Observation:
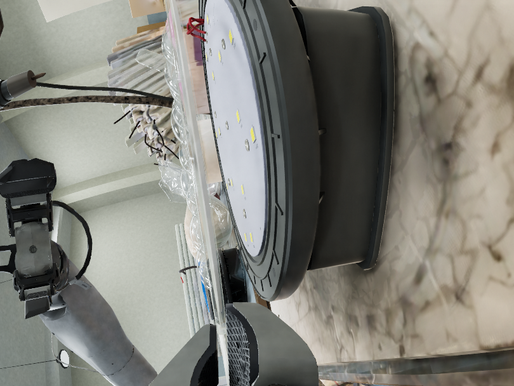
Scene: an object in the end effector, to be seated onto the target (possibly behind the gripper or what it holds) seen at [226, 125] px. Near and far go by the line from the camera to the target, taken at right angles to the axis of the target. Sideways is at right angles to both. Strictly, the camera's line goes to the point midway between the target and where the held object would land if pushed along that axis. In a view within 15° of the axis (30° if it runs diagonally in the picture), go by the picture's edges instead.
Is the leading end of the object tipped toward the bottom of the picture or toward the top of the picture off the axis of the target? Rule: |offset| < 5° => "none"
none
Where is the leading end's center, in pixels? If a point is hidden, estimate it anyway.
x=196, y=155
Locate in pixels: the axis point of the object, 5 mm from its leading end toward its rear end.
x=187, y=156
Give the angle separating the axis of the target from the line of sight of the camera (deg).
82°
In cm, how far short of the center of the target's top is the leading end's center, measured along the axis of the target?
2.0 cm
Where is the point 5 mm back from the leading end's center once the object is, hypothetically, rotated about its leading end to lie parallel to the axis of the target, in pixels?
x=187, y=157
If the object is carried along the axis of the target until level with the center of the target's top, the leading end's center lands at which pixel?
x=230, y=149
